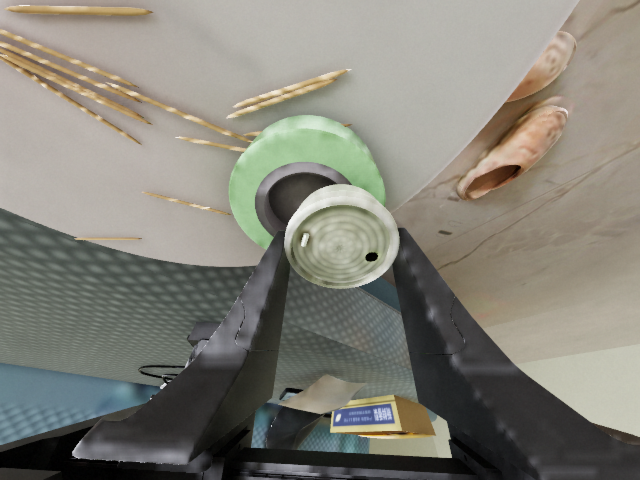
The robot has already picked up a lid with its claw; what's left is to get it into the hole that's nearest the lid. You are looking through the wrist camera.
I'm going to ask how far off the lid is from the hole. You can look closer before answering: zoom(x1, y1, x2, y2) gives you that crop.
zoom(190, 30, 490, 330)
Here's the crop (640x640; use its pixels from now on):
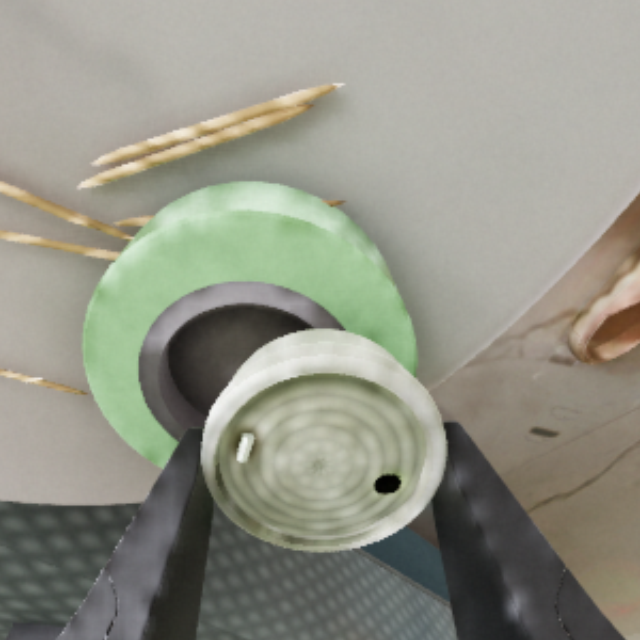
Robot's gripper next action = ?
Swing the lid's tail end 9° away from the camera, pivoting on its leading end. Shift the lid 18.0 mm left and 4.2 mm away from the camera. Then push it straight in.
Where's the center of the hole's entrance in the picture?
[250, 390]
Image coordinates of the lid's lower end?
[318, 421]
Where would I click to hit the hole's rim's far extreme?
[253, 455]
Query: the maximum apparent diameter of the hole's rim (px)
185 px
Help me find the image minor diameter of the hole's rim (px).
151 px
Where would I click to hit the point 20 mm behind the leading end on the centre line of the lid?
[321, 471]
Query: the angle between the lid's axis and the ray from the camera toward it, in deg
31°
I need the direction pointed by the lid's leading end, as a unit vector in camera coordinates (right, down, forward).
[0.04, -0.57, 0.82]
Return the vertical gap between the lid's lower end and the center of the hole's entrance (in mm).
18.0 mm
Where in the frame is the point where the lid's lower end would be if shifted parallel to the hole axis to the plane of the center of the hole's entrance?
[315, 379]
